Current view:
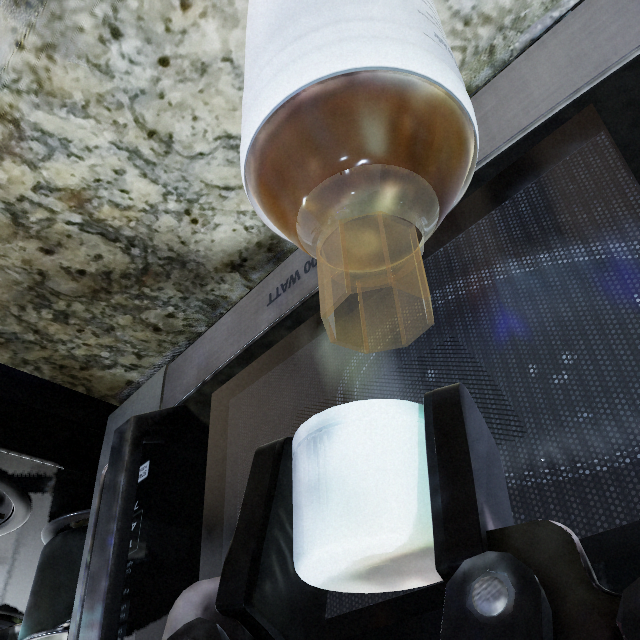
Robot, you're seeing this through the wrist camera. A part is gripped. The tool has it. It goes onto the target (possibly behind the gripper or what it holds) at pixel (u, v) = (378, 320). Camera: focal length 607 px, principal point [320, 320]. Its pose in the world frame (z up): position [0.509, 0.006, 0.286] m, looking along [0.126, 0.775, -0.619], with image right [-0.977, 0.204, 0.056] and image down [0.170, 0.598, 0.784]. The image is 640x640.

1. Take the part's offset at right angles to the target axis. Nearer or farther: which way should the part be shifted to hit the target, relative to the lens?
Nearer

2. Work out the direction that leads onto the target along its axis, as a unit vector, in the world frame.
[0.00, 0.00, -1.00]

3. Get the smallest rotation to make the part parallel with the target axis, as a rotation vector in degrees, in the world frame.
[-1, 0, 0]

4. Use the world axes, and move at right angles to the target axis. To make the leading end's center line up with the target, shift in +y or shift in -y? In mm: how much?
-y, 2 mm

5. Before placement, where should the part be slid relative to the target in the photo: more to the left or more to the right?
It should be slid more to the right.

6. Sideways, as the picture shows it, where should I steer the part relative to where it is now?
Further right

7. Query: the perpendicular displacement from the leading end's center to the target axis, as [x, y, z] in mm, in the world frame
[-4.9, -2.4, 0.0]

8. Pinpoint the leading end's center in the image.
[370, 439]

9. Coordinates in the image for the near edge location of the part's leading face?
[364, 398]

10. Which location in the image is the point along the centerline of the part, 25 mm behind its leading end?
[386, 573]

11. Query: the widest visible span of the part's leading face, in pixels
156 px

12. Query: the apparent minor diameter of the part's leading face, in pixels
74 px

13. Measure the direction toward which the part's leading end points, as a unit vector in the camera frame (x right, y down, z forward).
[-0.06, -0.78, 0.63]

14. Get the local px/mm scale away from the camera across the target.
2.8

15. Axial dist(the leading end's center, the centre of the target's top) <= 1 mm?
No

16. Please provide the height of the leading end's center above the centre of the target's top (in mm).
27 mm

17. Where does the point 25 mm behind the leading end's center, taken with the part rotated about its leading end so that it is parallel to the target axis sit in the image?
[386, 573]

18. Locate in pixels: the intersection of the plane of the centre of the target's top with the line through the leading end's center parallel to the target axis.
[357, 330]
